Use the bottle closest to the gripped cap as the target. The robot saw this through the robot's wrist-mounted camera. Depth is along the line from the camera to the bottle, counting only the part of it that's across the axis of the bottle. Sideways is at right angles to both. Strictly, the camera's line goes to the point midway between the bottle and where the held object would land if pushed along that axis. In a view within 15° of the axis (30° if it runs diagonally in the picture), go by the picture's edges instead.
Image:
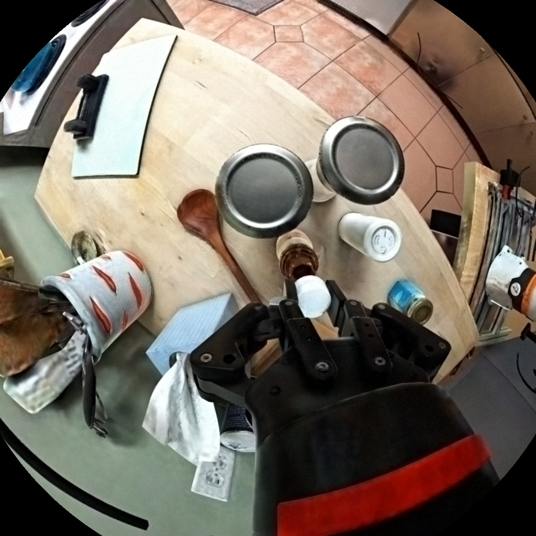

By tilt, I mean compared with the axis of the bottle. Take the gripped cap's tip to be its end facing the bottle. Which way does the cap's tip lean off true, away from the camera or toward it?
Toward
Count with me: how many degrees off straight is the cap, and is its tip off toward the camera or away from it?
4.7 degrees, toward the camera.
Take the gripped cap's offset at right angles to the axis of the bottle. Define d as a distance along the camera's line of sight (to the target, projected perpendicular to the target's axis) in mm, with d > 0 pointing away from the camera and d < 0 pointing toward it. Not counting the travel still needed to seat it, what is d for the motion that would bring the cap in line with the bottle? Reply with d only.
-5
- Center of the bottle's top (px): [302, 275]
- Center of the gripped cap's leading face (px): [308, 291]
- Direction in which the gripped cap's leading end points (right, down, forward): [0.00, -0.37, 0.93]
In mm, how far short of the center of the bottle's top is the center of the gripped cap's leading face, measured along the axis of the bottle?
Can't tell exactly at this size: probably 22 to 43 mm. A closer look would help.
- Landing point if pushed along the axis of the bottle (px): [304, 280]
